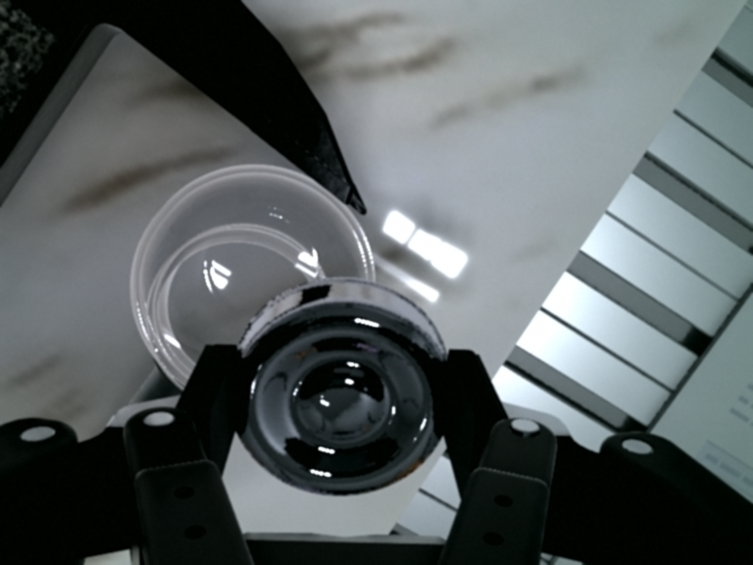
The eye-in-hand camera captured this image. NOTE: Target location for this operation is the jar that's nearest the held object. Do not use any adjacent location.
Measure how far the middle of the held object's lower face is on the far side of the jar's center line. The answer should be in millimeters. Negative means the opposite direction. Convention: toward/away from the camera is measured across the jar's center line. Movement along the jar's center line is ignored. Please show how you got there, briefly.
Leading end at (341, 376), jar at (238, 324)
Gap along the axis ≈ 13.4 mm
Pushed straight on, it lands at (340, 360)
Its miss has a component of 17.7 px away from the camera
Scale that way ≈ 3.69 px/mm
Offset = 17.7 / 3.69 = 4.8 mm
Answer: 4.8
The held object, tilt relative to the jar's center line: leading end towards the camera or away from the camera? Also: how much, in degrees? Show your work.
Leading end at (341, 376)
10 mm back along its center line: (341, 397)
If it were straight, that would be at (342, 391)
The difference has a component of 6.7 px away from the camera
At about 4.11 px/mm, that's 6.7 / 4.11 = 1.6 mm
Its rear end leans asin(1.6 / 10) = 9° that way, so its leading end points towards the camera
Answer: Towards, 9°
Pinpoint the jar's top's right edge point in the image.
(330, 340)
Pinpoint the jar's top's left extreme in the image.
(145, 308)
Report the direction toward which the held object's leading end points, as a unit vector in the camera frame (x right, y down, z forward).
[-0.05, -0.36, 0.93]
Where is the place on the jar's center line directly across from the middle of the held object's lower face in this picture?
(232, 339)
